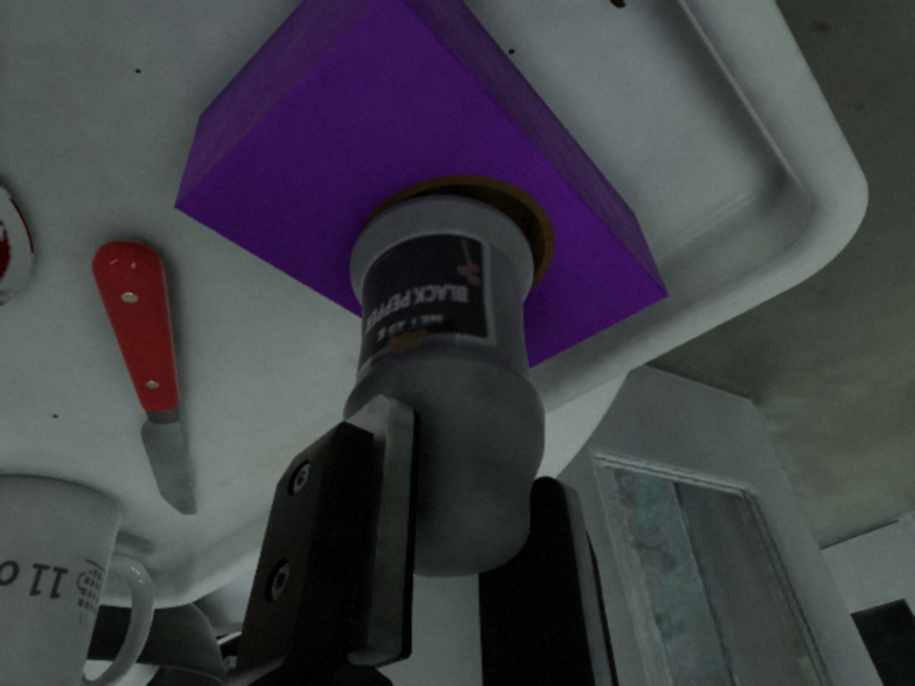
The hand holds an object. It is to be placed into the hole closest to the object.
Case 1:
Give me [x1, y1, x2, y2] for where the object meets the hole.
[60, 116, 630, 686]
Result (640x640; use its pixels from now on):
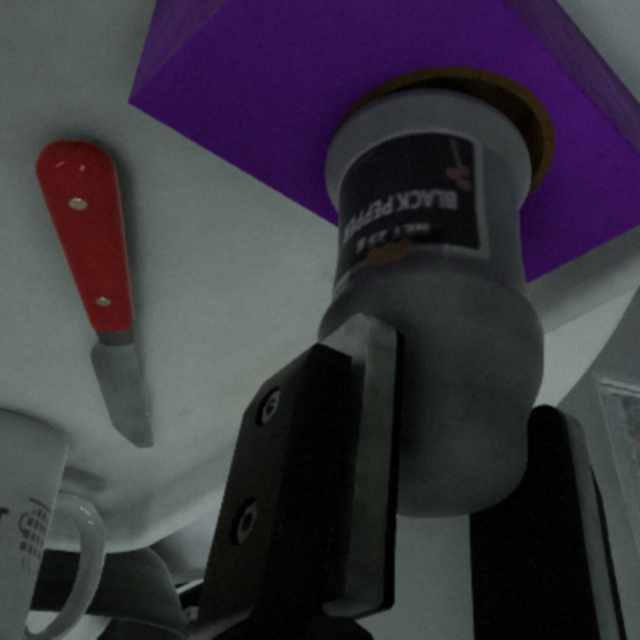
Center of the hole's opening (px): (443, 159)
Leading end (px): (428, 172)
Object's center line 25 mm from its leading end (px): (429, 257)
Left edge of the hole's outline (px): (343, 172)
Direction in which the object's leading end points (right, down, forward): [-0.03, -0.74, 0.68]
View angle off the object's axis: 40°
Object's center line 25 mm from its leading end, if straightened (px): (439, 264)
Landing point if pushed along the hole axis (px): (426, 158)

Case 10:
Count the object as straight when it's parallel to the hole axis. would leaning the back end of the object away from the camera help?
yes

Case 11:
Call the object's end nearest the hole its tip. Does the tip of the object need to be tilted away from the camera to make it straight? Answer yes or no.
no

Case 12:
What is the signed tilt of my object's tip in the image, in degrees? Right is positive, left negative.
4°
